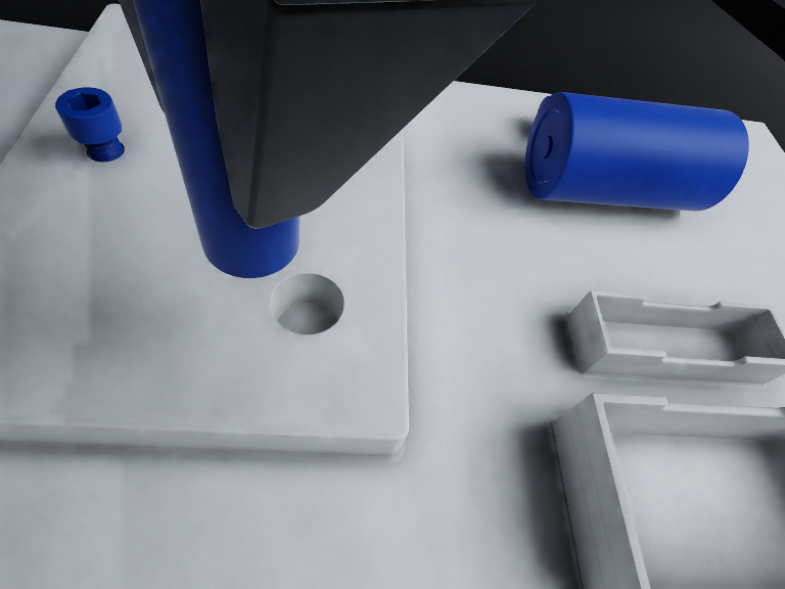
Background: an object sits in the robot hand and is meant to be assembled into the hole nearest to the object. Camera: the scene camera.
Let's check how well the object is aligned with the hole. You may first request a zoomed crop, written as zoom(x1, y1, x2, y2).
zoom(100, 160, 440, 500)
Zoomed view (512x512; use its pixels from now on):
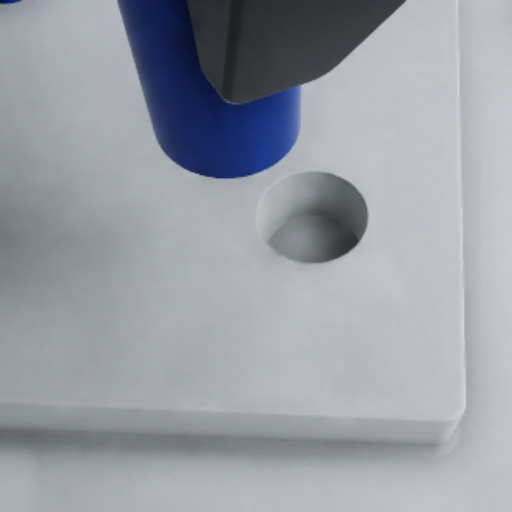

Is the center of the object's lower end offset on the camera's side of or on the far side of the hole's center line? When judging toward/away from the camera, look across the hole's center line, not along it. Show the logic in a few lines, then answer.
Bottom at [228, 121], hole at [313, 214]
Gap along the axis ≈ 29.9 mm
Pushed straight in, it lands at [250, 250]
Its miss has a component of 29.5 px towards the camera
Scale that way ≈ 5.63 px/mm
Offset = 29.5 / 5.63 = 5.2 mm
Answer: Camera's side

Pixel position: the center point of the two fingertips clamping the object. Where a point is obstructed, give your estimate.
[230, 15]

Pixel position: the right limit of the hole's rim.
[367, 210]

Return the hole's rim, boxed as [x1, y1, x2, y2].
[257, 171, 367, 262]

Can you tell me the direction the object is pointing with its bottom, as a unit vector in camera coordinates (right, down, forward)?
[-0.18, 0.50, 0.85]
